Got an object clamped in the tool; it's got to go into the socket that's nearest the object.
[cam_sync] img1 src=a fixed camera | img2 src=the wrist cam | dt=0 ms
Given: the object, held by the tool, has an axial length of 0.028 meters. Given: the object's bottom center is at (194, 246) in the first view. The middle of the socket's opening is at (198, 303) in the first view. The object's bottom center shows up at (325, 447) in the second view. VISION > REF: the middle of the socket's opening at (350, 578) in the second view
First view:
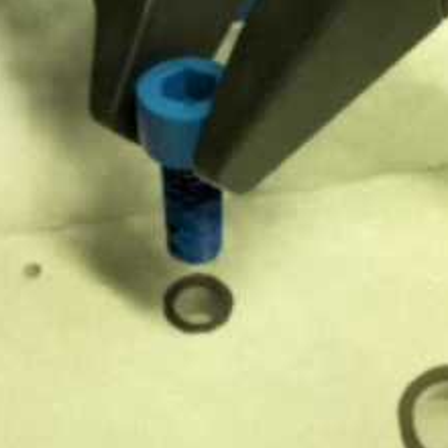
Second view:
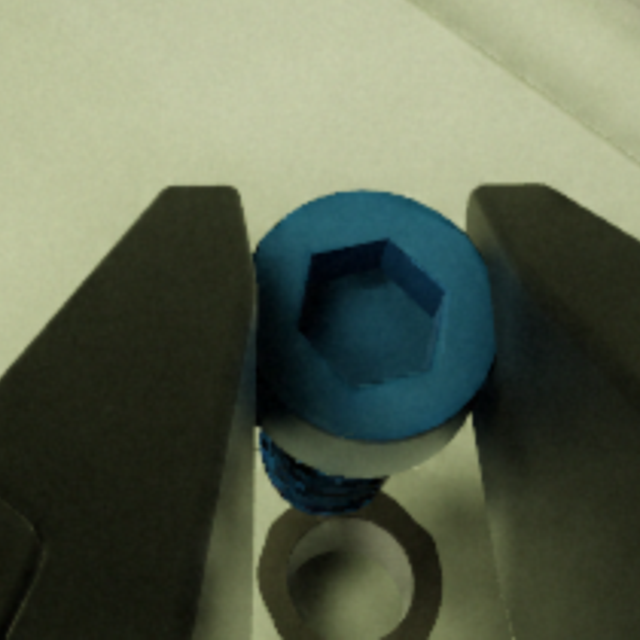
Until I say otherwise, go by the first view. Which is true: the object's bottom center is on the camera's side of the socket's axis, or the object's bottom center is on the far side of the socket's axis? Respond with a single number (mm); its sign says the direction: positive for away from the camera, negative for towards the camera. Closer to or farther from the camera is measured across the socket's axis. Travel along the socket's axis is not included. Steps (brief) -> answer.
The first view: bottom at (194, 246), socket at (198, 303)
The second view: bottom at (325, 447), socket at (350, 578)
Let g be the gap along the axis, d the offset away from the first view's camera, and s the offset to the right in the first view
s ≈ 0.0 mm
In the first view it looks 8.6 mm out along the axis: 0.57 g + 0.82 d = 8.6
In the second view it looks 7.0 mm out along the axis: 0.24 g - 0.54 d - 0.81 s = 7.0
Solving: g = 20.6 mm, d = -3.8 mm
Answer: -3.8
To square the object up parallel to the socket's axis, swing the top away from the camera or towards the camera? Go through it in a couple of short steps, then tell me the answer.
Bottom at (194, 246)
20 mm back along its center line: (190, 140)
If it were straight, that would be at (188, 146)
The difference has a component of 7.0 px away from the camera
At about 5.32 px/mm, that's 7.0 / 5.32 = 1.3 mm
Its top leans asin(1.3 / 20) = 4° that way, so its bottom points towards the camera
Answer: Towards
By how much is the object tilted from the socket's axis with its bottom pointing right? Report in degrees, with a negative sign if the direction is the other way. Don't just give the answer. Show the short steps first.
Bottom at (194, 246)
20 mm back along its center line: (190, 140)
If it were straight, that would be at (188, 146)
The difference has a component of 2.3 px right
At about 7.75 px/mm, that's 2.3 / 7.75 = 0.3 mm
Its top leans asin(0.3 / 20) = 1° that way, so its bottom points left
Answer: -1
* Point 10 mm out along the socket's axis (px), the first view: (196, 268)
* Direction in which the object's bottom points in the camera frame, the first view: [0.00, 0.64, 0.77]
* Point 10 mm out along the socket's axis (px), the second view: (358, 540)
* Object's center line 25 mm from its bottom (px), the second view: (365, 329)
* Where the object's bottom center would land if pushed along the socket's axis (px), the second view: (312, 535)
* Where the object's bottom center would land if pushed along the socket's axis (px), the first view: (199, 320)
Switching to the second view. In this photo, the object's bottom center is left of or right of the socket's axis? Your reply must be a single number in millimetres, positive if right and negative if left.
-2.5
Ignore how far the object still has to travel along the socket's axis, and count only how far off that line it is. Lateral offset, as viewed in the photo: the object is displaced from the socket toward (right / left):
Left
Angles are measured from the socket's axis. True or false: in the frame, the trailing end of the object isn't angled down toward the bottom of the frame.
False
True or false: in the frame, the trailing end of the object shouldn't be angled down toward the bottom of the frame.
True
